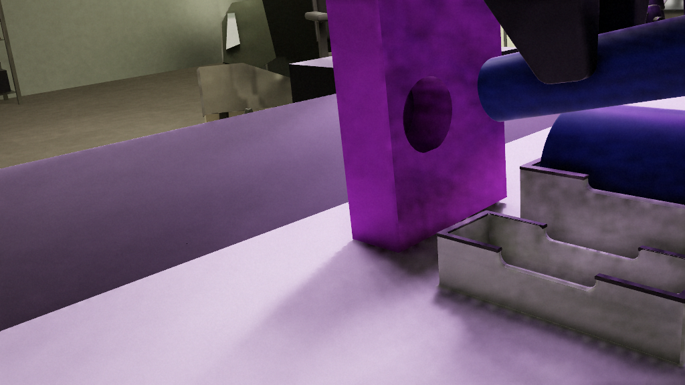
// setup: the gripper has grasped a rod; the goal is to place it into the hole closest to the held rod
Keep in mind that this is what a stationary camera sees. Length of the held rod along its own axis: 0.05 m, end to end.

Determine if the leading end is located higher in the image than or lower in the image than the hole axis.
higher

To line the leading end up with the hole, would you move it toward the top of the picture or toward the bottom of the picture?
down

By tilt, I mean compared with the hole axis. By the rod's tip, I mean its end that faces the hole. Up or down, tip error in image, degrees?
Down 11.8°

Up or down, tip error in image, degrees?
Down 11.8°

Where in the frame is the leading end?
(495, 90)

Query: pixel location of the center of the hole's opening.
(428, 114)

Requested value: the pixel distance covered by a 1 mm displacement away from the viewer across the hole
2.6

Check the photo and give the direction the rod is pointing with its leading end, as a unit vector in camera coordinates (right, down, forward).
[-0.65, 0.04, 0.76]

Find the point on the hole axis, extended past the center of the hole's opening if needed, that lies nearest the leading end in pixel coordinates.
(494, 122)

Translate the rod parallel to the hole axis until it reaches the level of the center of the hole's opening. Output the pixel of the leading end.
(428, 85)

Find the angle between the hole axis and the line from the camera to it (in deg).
50.2

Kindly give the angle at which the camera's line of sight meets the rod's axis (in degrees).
52.9

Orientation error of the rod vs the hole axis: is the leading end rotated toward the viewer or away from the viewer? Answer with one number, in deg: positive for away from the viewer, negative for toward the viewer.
3.4

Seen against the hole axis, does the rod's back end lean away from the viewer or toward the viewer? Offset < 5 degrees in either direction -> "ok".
ok

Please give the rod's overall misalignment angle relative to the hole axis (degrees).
12.2
